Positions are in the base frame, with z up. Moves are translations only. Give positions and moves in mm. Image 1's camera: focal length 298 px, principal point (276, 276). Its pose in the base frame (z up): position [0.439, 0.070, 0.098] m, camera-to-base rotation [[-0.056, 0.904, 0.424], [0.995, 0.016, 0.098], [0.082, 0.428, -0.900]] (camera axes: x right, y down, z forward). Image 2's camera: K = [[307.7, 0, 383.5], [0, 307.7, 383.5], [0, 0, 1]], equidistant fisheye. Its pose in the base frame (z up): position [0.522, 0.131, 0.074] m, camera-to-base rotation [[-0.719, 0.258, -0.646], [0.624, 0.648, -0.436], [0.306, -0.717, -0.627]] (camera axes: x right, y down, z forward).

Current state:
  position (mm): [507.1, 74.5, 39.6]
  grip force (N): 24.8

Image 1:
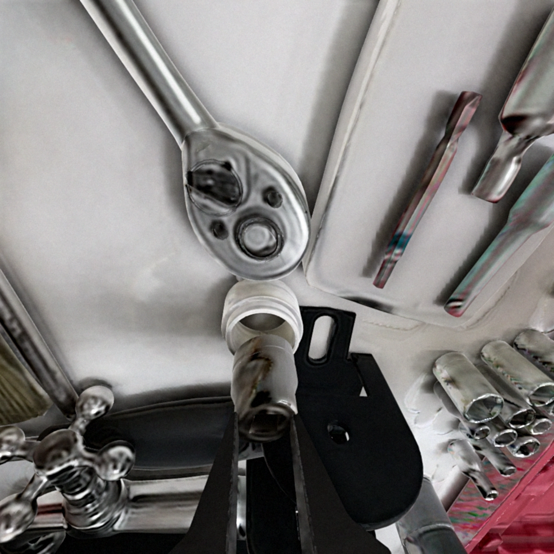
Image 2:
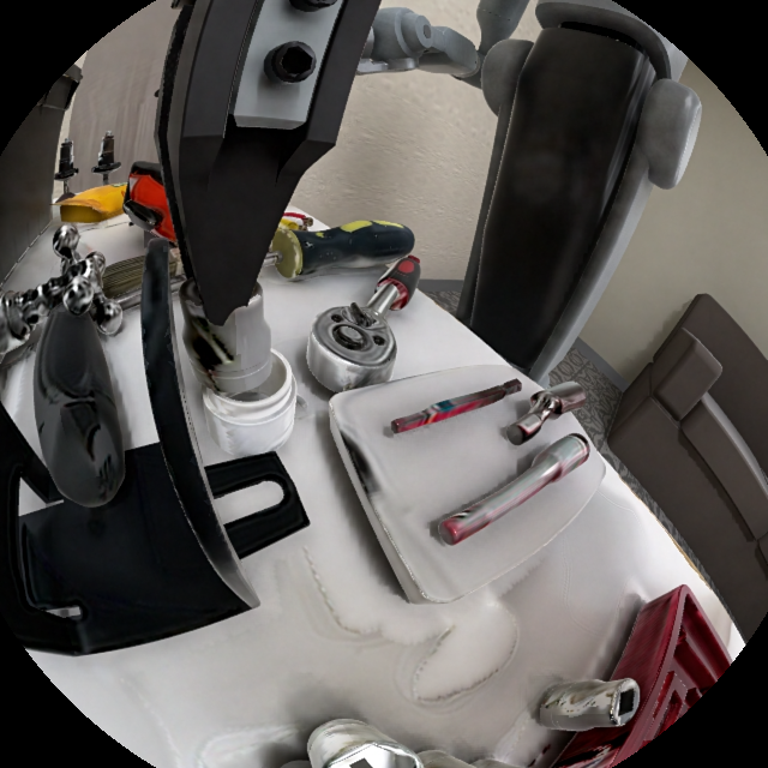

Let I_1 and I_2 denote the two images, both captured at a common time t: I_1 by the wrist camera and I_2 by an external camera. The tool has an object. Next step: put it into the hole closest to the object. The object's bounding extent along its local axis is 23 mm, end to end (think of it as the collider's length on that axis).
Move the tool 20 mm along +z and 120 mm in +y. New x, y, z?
[507.1, 194.5, 59.6]
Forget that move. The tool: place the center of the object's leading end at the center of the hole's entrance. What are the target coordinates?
[502.4, 74.5, 36.9]
